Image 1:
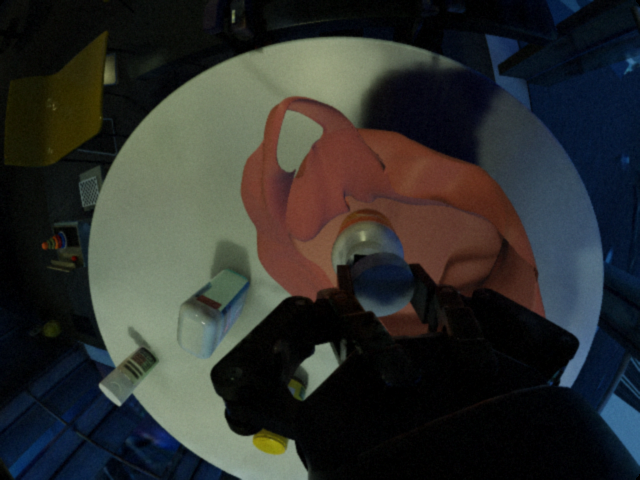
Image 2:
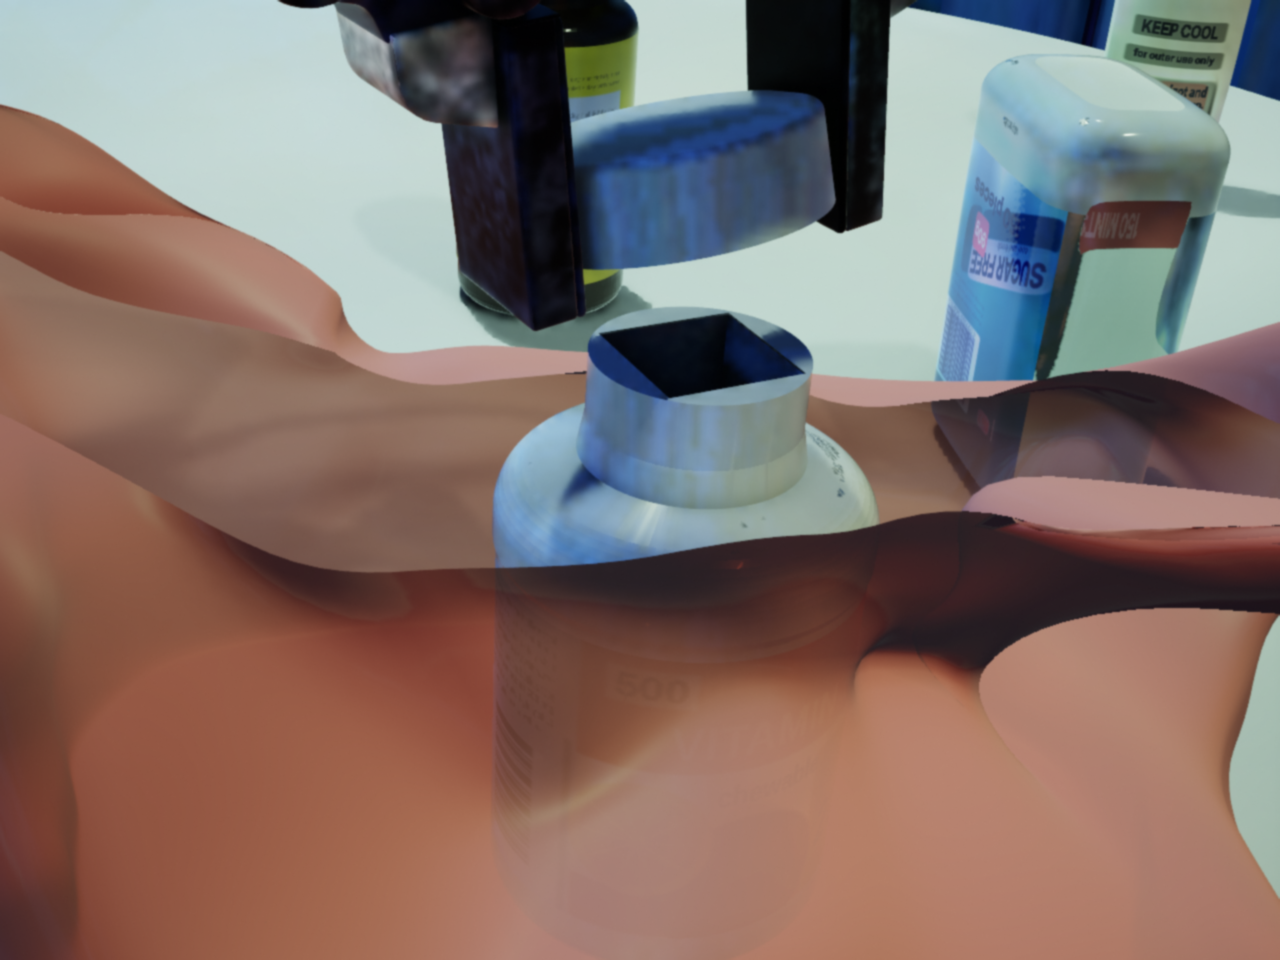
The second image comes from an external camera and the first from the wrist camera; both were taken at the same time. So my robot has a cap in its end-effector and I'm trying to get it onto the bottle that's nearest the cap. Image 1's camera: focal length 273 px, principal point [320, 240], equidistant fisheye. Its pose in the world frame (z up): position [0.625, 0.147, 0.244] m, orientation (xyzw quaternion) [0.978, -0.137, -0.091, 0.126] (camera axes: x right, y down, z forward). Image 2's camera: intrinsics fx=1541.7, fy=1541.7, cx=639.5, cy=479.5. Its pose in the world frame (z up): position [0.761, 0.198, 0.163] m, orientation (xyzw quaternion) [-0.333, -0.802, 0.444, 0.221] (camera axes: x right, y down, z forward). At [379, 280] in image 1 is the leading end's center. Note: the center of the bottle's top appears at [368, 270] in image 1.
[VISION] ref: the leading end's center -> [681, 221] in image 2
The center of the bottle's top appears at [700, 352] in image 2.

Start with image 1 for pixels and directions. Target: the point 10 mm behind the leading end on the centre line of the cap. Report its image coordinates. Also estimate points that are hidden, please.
[382, 290]
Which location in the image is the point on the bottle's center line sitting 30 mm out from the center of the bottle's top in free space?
[369, 289]
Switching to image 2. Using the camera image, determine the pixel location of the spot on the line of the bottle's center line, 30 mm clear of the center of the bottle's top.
[719, 140]
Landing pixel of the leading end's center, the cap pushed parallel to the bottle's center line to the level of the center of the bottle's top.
[669, 366]
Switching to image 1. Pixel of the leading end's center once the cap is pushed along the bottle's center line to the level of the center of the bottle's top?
[377, 267]
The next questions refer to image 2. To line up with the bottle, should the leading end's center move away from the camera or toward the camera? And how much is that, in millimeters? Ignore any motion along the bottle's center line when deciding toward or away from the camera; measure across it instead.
Away, 5.2 mm
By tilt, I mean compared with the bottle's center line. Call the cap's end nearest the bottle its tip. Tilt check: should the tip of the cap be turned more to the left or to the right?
left
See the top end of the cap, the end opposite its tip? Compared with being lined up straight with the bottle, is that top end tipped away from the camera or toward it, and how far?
Away from the camera, 7 degrees.
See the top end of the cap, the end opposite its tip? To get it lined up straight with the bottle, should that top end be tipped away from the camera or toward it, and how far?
Toward the camera, 7 degrees.
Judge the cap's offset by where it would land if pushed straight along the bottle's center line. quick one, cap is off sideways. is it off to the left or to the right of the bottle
to the left
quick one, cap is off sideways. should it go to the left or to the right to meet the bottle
to the right
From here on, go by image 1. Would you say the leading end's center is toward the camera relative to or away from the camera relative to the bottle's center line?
Toward
